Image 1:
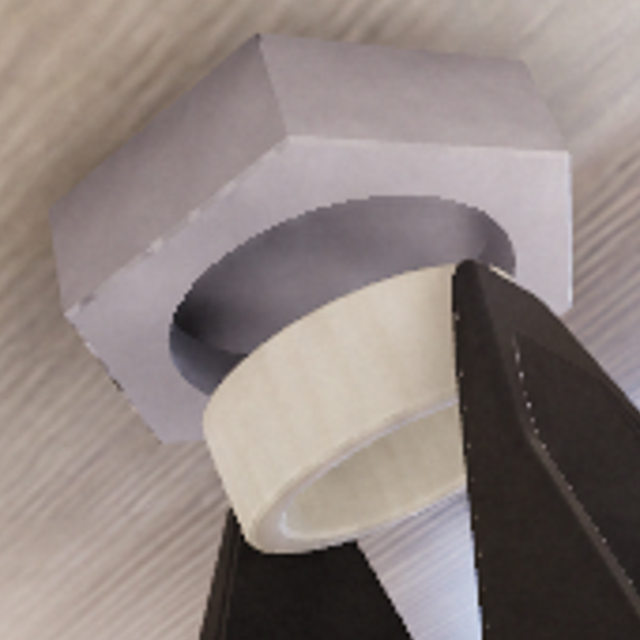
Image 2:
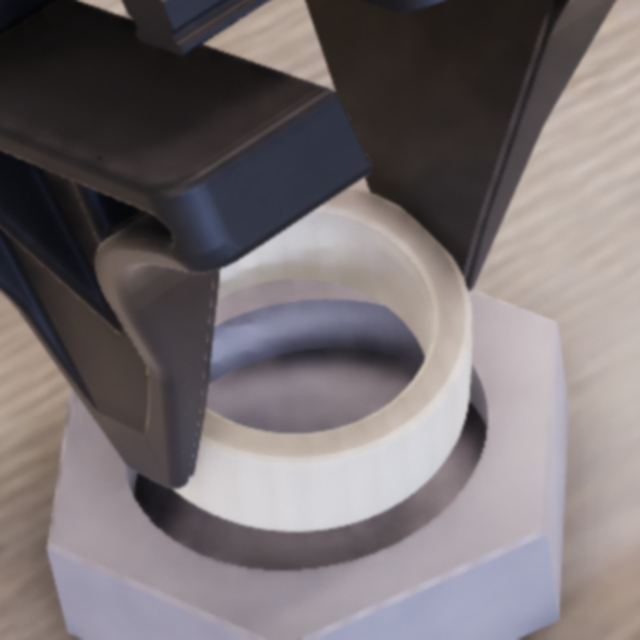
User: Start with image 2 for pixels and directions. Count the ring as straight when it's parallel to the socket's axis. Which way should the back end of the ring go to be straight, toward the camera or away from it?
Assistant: Away from the camera, by 9.7°.

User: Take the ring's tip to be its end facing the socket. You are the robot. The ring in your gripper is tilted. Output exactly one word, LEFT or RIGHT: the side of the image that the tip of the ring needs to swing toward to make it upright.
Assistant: RIGHT
